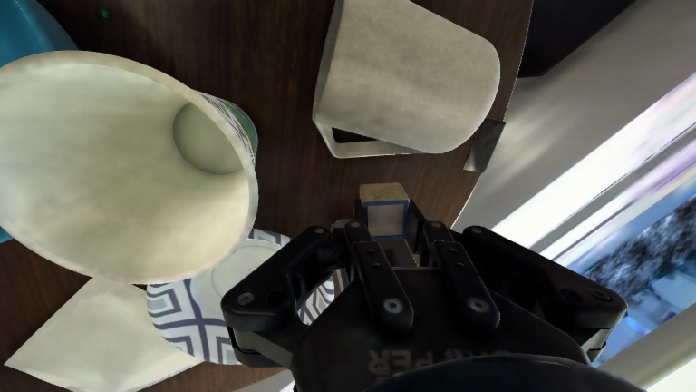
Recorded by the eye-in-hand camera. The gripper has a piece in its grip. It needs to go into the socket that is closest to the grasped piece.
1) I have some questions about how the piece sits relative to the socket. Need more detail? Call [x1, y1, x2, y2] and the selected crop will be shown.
[270, 130, 470, 330]
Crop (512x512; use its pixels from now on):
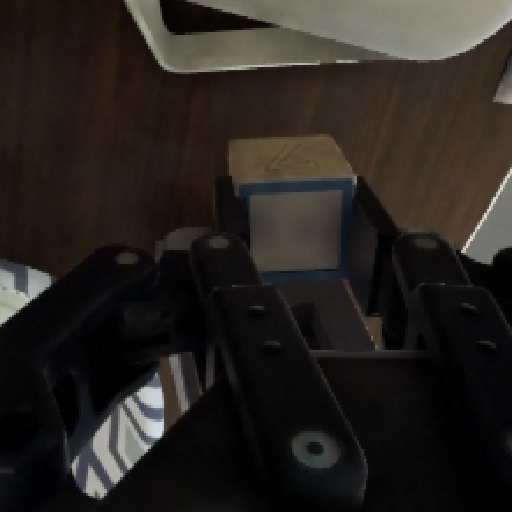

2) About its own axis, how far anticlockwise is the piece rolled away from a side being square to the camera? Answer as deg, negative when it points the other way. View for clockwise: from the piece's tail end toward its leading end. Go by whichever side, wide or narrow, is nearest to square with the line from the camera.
10

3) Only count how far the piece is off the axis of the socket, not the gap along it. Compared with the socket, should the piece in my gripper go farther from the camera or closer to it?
It should go closer to the camera.

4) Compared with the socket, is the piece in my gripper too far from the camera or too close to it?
It's too far from the camera.

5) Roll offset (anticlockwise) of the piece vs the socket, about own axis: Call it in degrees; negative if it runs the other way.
-9

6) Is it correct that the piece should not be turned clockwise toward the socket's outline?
Yes

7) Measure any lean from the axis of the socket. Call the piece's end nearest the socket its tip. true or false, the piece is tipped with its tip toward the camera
true

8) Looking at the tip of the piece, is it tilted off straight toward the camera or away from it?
Toward

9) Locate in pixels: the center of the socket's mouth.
[278, 357]

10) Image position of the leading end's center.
[286, 253]

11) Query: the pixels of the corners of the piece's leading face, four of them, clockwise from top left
[229, 230], [327, 225], [353, 281], [238, 287]

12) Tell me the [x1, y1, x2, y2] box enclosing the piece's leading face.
[229, 225, 353, 287]

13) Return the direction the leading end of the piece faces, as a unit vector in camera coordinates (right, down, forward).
[0.04, 0.92, 0.40]

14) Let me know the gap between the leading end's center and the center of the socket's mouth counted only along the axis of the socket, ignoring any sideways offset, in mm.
23

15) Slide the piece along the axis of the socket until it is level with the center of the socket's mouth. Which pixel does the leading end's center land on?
[283, 305]

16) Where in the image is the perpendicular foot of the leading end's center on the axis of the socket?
[280, 306]

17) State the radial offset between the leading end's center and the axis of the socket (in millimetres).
19
